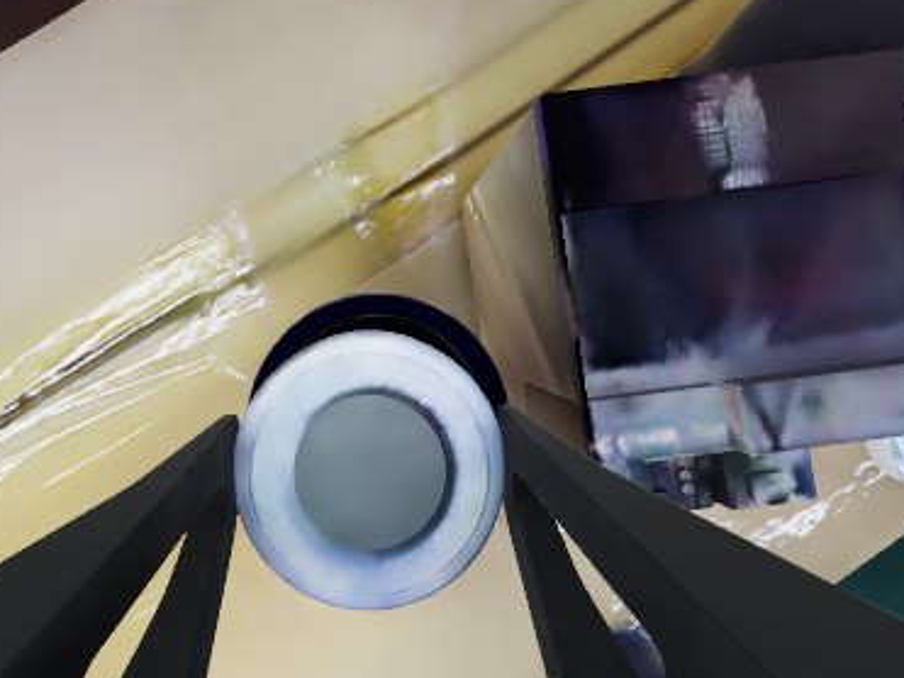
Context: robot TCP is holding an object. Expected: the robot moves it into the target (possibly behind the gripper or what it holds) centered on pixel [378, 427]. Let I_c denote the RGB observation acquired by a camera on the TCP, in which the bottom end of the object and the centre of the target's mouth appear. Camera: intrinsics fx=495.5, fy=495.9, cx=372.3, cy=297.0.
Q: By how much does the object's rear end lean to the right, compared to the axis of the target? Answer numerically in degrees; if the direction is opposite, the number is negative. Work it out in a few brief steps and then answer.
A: Leading end at (369, 453)
10 mm back along its center line: (369, 465)
If it were straight, that would be at (368, 465)
The difference has a component of 0.9 px to the right
At about 4.47 px/mm, that's 0.9 / 4.47 = 0.2 mm
Its rear end leans asin(0.2 / 10) = 1° that way, so its leading end points to the left
Answer: +1
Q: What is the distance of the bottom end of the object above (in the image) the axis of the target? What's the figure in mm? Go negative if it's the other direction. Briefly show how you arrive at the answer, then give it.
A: Leading end at (369, 453), target at (378, 427)
Gap along the axis ≈ 17.0 mm
Pushed straight in, it lands at (369, 436)
Its miss has a component of 9.8 px toward the bottom of the picture
Scale that way ≈ 3.64 px/mm
Offset = 9.8 / 3.64 = 2.7 mm
Answer: -2.7
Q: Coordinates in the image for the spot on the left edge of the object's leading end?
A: (245, 454)
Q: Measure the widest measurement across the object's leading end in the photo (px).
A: 249
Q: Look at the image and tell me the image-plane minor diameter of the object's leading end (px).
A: 244
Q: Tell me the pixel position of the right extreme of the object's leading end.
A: (491, 453)
